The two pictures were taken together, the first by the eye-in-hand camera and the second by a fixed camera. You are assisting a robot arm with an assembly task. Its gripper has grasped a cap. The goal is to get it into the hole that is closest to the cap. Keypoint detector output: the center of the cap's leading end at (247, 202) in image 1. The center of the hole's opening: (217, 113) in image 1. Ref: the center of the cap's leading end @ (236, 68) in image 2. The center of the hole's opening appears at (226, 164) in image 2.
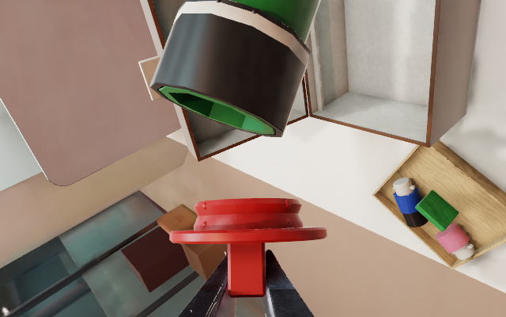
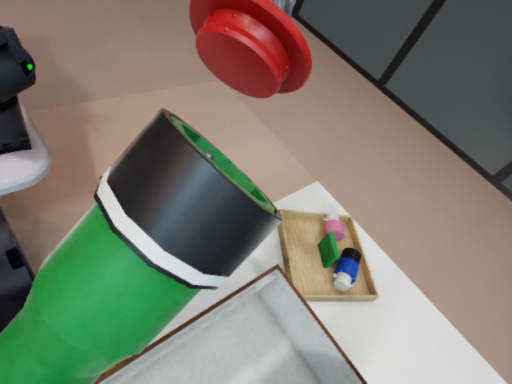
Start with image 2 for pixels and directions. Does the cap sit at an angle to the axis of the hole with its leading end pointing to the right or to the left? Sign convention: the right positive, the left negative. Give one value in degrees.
11
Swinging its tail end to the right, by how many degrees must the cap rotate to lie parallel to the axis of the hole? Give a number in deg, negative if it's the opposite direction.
11
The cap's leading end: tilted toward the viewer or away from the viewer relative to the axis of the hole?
toward
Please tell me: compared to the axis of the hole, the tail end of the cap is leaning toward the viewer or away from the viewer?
away
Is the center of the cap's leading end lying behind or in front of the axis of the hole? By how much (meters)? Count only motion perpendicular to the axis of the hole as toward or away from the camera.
behind, 0.0210 m
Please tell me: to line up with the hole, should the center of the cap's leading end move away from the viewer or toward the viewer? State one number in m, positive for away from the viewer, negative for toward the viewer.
-0.0210
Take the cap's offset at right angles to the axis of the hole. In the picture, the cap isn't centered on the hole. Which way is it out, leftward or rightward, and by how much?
Leftward, 22.7 mm
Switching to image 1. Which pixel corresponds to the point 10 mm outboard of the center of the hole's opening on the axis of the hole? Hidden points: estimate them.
(210, 134)
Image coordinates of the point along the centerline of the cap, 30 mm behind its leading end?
(249, 284)
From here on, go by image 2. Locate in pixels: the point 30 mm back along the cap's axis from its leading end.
(268, 14)
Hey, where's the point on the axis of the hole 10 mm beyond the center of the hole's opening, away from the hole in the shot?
(243, 145)
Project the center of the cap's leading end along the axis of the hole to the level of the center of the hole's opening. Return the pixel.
(187, 123)
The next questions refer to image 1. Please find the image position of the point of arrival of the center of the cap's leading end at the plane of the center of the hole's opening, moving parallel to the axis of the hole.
(274, 125)
